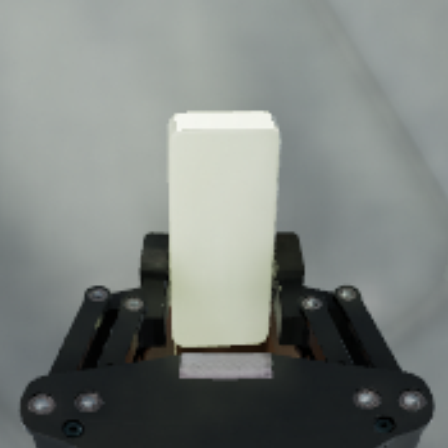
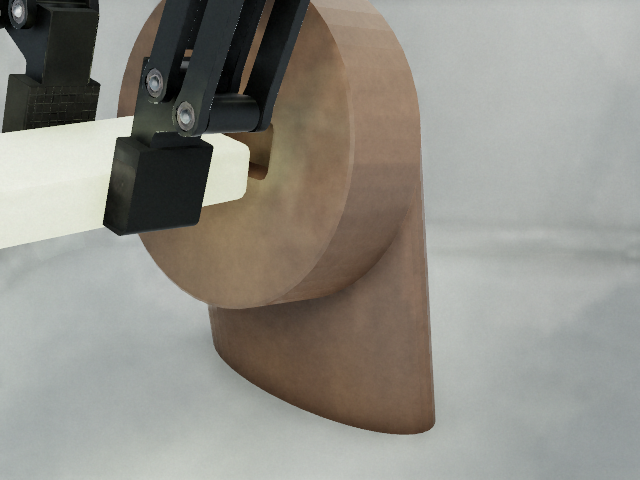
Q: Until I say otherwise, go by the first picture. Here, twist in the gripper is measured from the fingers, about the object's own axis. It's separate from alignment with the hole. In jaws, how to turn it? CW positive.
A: +3°
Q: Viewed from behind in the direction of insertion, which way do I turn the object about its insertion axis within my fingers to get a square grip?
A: Clockwise
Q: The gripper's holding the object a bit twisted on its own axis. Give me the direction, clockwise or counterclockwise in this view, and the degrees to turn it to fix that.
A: Clockwise, 3°
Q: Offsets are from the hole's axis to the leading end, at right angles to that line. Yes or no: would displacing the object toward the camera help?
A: Yes
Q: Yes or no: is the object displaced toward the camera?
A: No
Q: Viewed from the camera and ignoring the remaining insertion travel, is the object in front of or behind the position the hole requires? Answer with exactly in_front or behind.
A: behind
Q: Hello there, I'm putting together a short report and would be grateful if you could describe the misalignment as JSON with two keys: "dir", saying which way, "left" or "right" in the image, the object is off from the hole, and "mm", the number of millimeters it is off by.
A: {"dir": "left", "mm": 2}
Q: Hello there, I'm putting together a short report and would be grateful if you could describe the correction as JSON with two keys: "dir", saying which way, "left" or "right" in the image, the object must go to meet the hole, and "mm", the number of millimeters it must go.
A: {"dir": "right", "mm": 2}
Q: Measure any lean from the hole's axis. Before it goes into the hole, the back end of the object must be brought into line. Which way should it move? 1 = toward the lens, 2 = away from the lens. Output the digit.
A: 1
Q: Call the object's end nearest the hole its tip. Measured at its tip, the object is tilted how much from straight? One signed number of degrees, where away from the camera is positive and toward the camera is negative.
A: -8°
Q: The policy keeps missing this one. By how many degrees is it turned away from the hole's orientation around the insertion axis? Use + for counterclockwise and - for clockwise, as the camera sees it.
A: -5°
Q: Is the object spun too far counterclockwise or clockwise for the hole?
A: Clockwise
